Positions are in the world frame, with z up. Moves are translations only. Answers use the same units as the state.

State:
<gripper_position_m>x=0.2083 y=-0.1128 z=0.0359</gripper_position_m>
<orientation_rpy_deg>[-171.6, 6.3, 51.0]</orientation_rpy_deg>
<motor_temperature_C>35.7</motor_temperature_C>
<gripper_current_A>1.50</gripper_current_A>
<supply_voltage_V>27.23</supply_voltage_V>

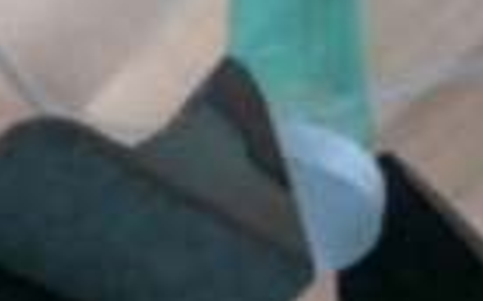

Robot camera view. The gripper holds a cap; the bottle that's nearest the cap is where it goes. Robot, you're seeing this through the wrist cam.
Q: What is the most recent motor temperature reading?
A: 35.7 C
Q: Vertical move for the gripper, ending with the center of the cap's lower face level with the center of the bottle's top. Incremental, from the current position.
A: x=0.0000 y=0.0000 z=-0.0066
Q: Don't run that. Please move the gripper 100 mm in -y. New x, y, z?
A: x=0.2083 y=-0.2128 z=0.0359
